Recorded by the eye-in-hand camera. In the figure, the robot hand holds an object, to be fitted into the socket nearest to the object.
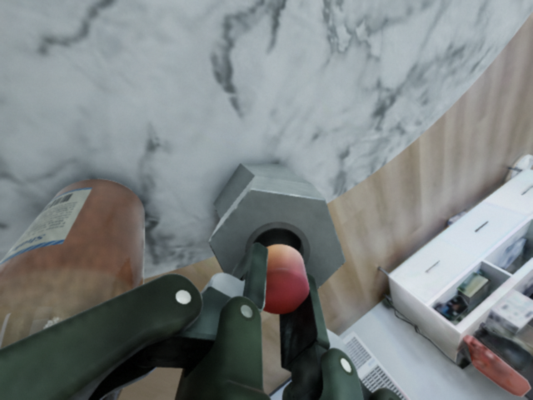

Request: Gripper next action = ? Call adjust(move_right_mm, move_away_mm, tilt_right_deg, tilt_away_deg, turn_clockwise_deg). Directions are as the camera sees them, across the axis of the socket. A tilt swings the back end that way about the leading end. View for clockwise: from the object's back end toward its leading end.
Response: adjust(0.0, -0.7, 0, -5, 0)
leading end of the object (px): (278, 265)
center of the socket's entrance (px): (277, 252)
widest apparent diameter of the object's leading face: 50 px
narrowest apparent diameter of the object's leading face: 41 px
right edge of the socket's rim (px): (303, 250)
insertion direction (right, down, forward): [0.01, -0.28, 0.96]
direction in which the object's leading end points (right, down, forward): [0.01, -0.35, 0.93]
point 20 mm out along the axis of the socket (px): (279, 273)
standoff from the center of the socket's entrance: 12 mm
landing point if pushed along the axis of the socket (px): (277, 253)
